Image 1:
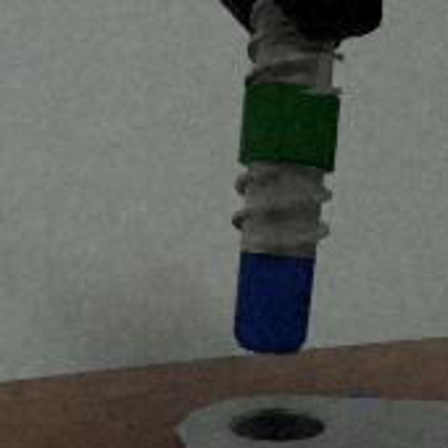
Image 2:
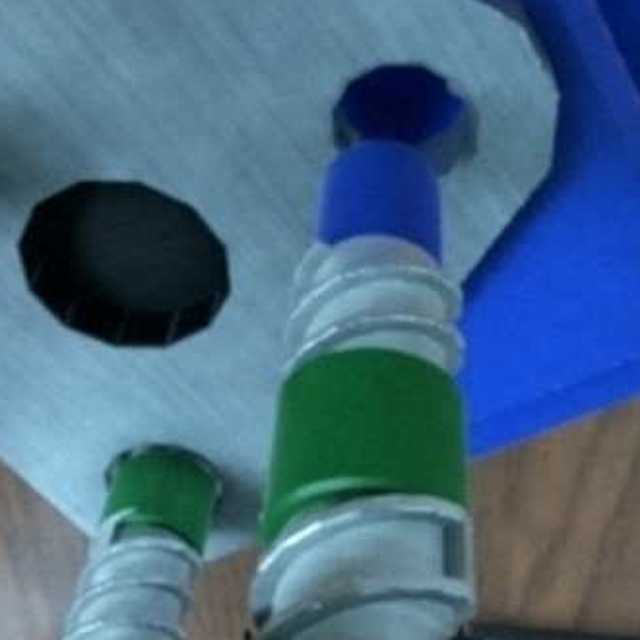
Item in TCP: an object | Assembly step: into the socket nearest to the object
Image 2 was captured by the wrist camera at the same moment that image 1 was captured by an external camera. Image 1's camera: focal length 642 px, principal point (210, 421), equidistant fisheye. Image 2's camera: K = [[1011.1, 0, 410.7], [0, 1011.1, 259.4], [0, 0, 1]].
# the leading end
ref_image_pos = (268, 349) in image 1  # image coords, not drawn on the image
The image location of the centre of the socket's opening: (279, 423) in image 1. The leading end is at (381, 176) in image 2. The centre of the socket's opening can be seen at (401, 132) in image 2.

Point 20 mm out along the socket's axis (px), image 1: (277, 336)
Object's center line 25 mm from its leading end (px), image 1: (280, 232)
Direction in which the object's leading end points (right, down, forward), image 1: [-0.08, 0.95, 0.29]
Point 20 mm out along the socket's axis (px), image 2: (399, 203)
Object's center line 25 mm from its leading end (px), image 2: (375, 312)
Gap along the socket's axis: 17.9 mm
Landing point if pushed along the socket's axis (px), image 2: (384, 114)
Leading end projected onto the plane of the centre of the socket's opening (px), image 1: (270, 428)
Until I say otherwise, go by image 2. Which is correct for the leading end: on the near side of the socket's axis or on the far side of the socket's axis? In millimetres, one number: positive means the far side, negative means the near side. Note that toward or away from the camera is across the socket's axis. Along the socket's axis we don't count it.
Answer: -2.8
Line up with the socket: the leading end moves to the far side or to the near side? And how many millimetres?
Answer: 2.8 mm to the far side
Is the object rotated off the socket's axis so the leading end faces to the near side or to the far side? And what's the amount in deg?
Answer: 8° to the near side
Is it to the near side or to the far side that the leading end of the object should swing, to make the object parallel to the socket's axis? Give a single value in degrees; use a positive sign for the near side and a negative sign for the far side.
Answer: -8
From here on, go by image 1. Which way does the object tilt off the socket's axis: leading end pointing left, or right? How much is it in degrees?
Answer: 8° left
